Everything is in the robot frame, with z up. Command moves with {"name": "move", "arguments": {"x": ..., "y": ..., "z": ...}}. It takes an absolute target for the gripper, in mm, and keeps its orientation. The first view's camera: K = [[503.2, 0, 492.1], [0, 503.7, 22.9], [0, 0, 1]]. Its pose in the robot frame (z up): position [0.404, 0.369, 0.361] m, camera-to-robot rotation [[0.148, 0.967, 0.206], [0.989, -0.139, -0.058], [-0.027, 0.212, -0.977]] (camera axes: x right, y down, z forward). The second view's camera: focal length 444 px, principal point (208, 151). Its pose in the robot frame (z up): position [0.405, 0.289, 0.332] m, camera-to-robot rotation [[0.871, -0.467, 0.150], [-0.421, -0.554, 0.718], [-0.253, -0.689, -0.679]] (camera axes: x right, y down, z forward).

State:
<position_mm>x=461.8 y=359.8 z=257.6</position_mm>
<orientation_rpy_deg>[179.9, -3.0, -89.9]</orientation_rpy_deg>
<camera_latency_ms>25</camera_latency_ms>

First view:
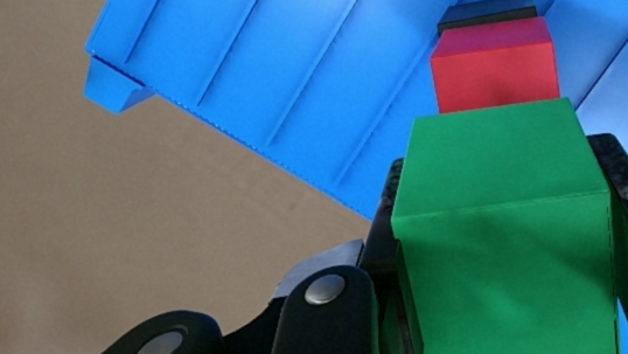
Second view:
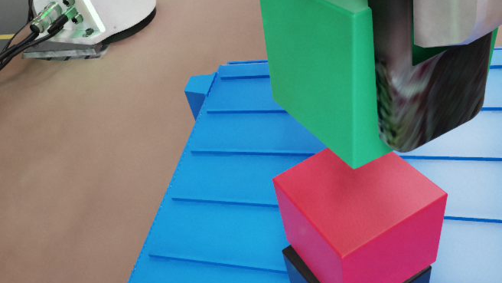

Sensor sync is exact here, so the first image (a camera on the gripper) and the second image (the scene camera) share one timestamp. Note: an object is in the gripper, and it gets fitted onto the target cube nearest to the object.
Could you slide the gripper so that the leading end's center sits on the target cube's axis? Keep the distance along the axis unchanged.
{"name": "move", "arguments": {"x": 456.5, "y": 360.0, "z": 257.6}}

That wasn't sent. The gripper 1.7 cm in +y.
{"name": "move", "arguments": {"x": 461.8, "y": 376.8, "z": 257.6}}
